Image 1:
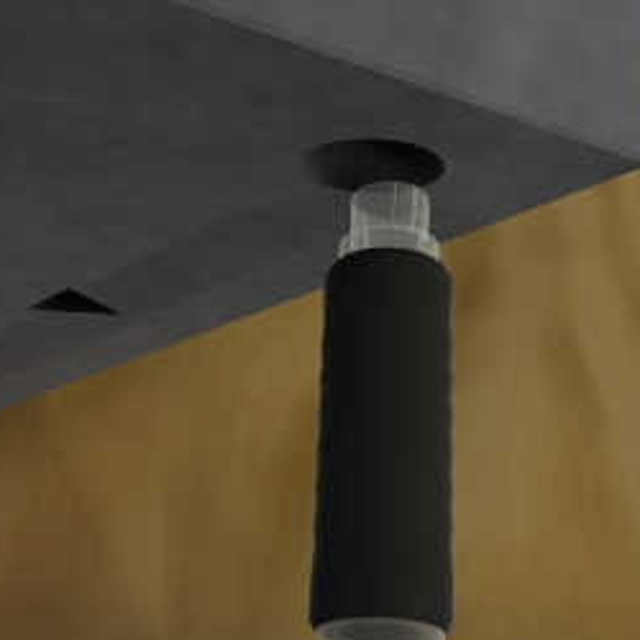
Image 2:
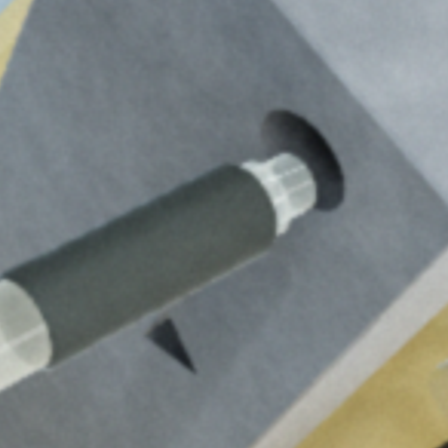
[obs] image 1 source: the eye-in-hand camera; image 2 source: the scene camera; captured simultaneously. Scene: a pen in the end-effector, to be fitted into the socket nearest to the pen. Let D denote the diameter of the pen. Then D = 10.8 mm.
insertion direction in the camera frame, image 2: [0.78, -0.52, 0.34]
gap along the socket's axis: 2.9 mm
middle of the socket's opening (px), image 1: (371, 166)
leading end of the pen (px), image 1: (390, 199)
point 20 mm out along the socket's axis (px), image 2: (164, 255)
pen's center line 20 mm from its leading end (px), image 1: (385, 419)
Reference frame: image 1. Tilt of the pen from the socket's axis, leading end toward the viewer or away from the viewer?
away
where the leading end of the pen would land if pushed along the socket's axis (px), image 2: (313, 168)
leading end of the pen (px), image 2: (294, 181)
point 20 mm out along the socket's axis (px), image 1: (365, 393)
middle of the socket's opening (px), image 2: (302, 160)
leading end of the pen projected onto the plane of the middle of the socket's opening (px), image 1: (390, 168)
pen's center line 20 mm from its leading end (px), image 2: (151, 256)
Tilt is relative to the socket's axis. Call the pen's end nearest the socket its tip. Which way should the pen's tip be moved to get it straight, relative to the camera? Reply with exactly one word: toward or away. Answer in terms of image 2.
toward
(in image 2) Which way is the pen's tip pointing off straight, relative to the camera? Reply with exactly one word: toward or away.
away
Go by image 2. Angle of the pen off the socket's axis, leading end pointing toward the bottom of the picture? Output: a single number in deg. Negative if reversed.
+6
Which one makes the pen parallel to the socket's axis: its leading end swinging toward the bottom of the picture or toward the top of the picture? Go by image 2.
up
